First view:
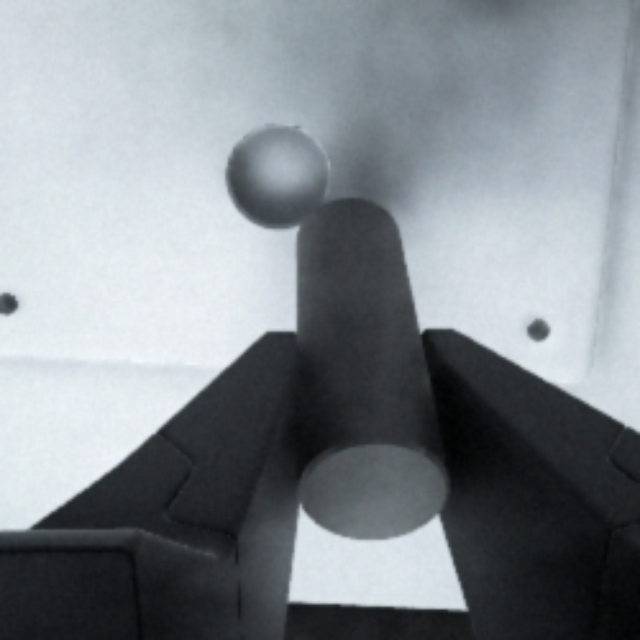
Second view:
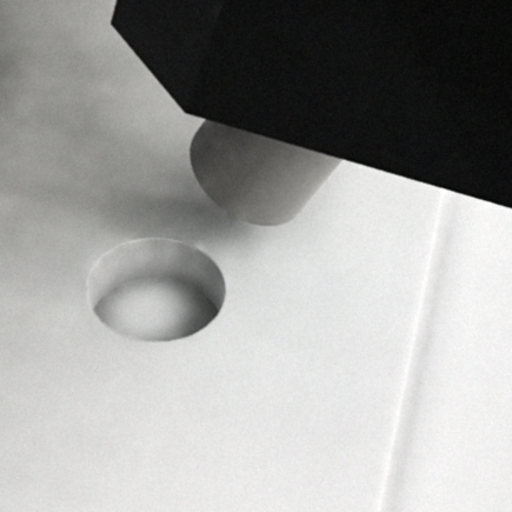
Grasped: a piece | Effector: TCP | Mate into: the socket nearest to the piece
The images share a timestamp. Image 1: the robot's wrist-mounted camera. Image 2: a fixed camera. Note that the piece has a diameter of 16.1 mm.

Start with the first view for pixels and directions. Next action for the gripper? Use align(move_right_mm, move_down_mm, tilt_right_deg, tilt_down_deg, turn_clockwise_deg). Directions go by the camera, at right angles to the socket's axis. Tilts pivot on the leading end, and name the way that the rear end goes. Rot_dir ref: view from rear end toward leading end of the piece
align(-10.8, -9.4, 0, -25, 0)
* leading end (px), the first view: (348, 242)
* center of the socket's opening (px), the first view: (278, 176)
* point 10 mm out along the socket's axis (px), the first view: (278, 180)
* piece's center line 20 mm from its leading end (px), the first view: (356, 322)
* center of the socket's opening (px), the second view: (156, 288)
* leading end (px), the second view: (246, 174)
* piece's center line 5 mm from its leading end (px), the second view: (265, 149)
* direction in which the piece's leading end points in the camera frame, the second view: [-0.43, 0.45, 0.78]
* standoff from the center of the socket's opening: 10.9 mm
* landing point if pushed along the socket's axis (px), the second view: (242, 235)
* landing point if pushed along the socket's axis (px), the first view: (343, 233)
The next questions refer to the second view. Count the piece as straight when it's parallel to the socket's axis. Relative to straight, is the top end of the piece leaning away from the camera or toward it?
It leans 4 degrees toward the camera.
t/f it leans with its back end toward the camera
true
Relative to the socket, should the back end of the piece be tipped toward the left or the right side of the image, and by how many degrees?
Toward the left side, 25 degrees
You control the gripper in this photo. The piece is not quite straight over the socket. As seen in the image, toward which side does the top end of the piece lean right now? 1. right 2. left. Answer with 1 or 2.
1
